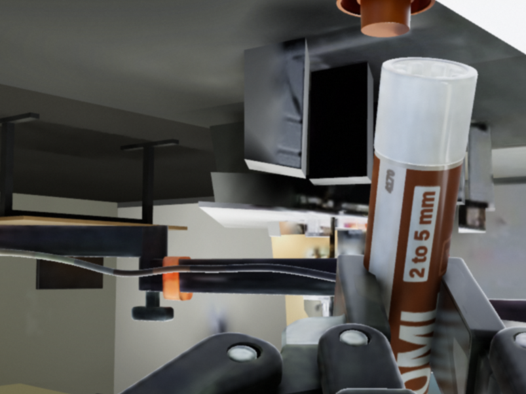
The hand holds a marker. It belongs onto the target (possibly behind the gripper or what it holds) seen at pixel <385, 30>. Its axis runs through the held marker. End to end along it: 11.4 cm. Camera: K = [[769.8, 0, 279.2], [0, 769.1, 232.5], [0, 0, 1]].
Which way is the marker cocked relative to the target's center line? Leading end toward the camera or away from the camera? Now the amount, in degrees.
Toward, 27°
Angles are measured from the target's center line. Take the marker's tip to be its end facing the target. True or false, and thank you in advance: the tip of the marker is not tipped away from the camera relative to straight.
True
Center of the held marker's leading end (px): x=429, y=67
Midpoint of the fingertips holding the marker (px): x=395, y=297
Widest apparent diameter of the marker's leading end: 96 px
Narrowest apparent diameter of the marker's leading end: 21 px
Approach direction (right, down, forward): [0.01, -1.00, 0.04]
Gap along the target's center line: 7 mm
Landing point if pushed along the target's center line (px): x=429, y=28
